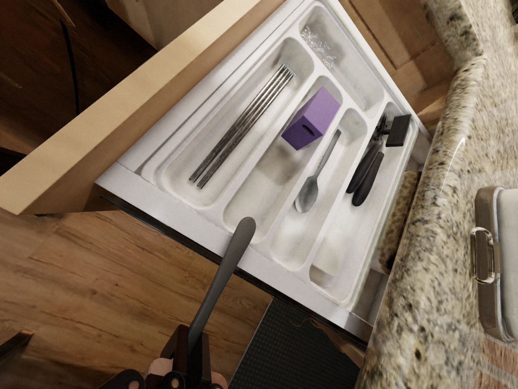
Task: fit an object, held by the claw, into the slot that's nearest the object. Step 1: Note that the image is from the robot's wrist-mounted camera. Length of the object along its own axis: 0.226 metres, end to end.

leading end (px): [252, 217]
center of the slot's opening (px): [308, 130]
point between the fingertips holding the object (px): [188, 341]
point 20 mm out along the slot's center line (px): [301, 141]
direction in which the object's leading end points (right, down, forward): [0.42, -0.78, 0.46]
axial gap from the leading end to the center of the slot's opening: 130.6 mm
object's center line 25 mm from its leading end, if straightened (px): [239, 238]
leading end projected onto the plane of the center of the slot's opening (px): [306, 131]

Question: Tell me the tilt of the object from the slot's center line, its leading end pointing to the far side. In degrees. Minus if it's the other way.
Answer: 12

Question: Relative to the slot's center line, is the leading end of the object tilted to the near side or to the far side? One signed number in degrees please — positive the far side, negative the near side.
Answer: 12

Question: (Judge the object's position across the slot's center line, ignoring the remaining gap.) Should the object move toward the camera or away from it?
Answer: toward

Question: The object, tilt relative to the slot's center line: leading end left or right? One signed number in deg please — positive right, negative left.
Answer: -5
